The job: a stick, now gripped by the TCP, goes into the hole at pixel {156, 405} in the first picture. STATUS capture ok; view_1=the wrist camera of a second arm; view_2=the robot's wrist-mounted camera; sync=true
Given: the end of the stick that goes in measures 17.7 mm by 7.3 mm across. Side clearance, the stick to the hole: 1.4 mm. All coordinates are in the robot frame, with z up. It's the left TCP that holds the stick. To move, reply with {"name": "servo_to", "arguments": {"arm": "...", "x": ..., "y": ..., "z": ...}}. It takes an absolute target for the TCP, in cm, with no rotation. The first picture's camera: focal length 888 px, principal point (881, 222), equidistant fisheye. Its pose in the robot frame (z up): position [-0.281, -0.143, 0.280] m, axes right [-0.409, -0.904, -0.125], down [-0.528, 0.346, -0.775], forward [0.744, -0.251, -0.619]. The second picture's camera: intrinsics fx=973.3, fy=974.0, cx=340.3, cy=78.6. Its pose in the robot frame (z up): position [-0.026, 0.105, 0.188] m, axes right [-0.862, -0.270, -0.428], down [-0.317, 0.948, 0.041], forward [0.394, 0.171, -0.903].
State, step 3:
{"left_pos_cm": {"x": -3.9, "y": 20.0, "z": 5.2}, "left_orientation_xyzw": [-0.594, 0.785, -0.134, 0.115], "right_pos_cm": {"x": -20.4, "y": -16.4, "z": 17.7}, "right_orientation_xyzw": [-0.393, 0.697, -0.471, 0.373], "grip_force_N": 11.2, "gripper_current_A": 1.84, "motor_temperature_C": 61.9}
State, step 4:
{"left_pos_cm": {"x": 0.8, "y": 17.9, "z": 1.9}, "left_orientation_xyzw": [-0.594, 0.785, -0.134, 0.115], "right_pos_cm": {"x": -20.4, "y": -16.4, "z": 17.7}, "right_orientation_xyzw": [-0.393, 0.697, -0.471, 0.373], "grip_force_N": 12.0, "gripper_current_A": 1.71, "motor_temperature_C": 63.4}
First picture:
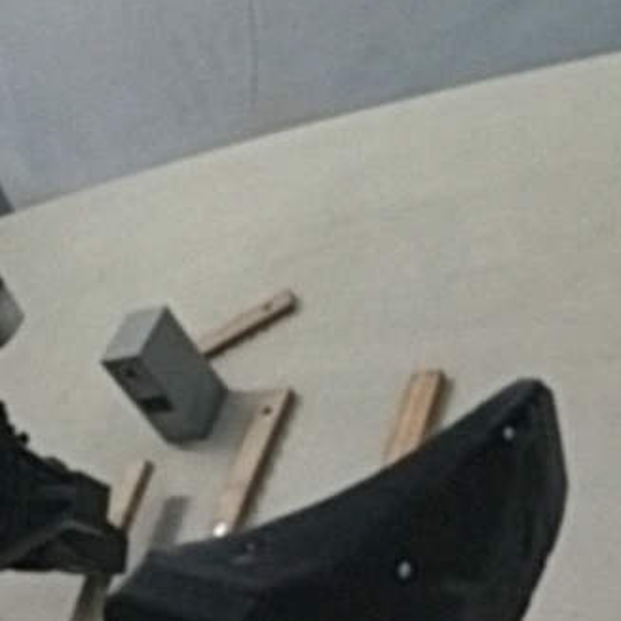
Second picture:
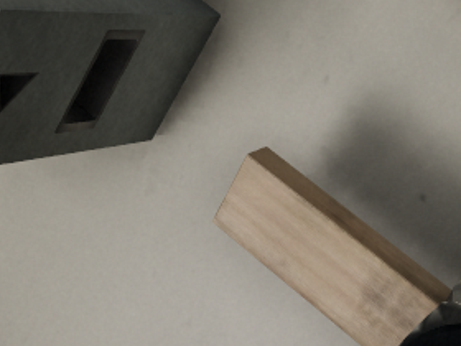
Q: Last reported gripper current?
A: 1.71 A
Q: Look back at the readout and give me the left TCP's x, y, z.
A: {"x": 0.8, "y": 17.9, "z": 1.9}
